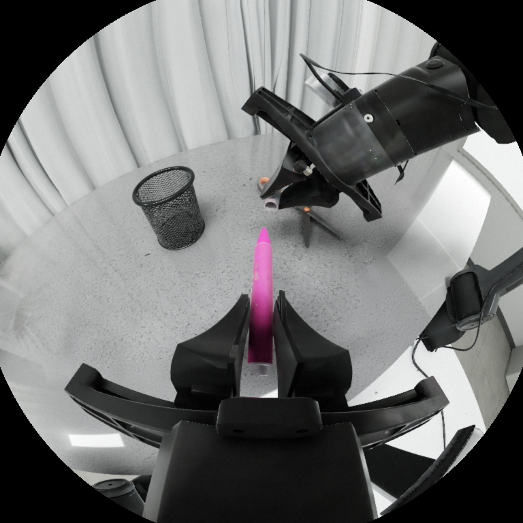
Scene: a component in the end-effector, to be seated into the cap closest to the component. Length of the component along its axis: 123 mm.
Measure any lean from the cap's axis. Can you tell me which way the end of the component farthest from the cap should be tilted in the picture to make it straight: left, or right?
Left
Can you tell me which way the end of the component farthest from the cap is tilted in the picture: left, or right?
Right
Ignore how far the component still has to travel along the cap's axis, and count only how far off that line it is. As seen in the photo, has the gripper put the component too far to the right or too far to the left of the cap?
It has put it too far to the left.
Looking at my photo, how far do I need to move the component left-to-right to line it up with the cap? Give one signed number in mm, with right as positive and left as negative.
+2.2 mm
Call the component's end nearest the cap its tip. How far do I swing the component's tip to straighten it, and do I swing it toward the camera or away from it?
8°, toward the camera
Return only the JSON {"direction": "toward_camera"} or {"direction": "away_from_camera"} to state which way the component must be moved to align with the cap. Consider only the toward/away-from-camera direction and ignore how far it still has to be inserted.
{"direction": "away_from_camera"}
